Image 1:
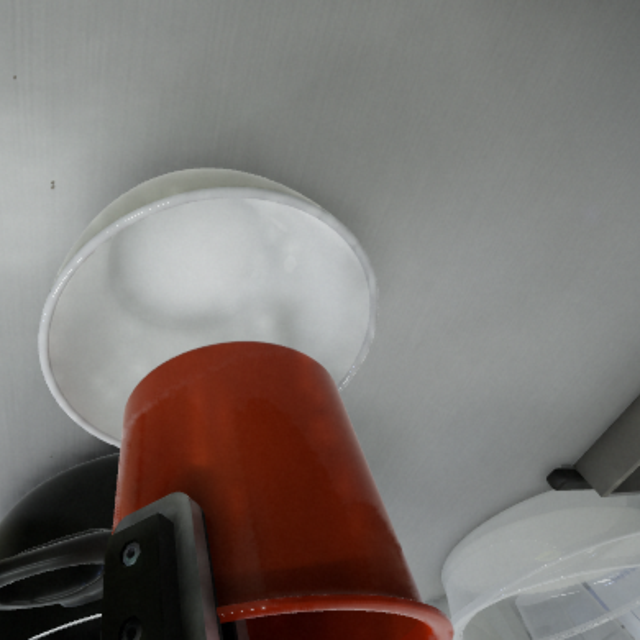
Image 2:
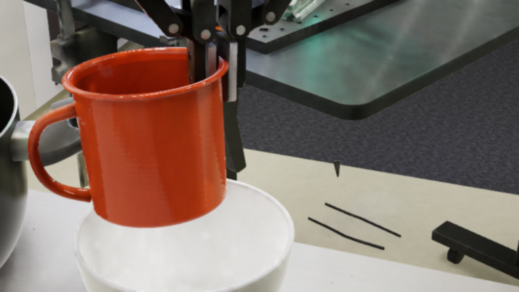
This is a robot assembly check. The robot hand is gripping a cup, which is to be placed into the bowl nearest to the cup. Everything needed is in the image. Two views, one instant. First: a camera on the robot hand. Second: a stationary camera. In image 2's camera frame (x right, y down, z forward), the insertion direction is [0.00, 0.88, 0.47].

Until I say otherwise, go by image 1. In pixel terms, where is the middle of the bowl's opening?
[217, 350]

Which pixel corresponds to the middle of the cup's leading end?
[231, 412]

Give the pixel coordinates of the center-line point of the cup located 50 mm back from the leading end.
[251, 549]

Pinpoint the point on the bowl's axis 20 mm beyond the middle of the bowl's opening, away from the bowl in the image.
[228, 387]

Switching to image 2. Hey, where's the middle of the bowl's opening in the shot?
[184, 229]

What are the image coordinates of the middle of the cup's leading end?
[160, 199]

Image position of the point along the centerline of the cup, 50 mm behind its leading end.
[151, 120]

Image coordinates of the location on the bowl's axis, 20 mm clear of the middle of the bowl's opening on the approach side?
[183, 200]

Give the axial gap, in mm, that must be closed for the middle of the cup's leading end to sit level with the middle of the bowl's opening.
19.7 mm

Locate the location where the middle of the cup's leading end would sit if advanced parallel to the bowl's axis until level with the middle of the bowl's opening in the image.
[162, 228]

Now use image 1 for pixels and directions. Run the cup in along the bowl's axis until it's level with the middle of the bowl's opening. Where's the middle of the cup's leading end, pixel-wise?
[220, 375]

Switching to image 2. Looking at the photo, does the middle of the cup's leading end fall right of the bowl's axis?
no

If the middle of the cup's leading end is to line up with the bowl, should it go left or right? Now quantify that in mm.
right, 13.2 mm

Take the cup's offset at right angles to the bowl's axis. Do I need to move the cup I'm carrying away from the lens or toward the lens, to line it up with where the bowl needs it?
I need to move it toward the lens.

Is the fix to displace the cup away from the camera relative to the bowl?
No

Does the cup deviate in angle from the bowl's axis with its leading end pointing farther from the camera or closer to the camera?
closer

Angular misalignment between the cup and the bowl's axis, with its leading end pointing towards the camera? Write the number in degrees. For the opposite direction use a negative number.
6

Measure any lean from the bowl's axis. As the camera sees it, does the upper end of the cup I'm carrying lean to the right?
No

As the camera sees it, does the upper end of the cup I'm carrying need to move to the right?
Yes
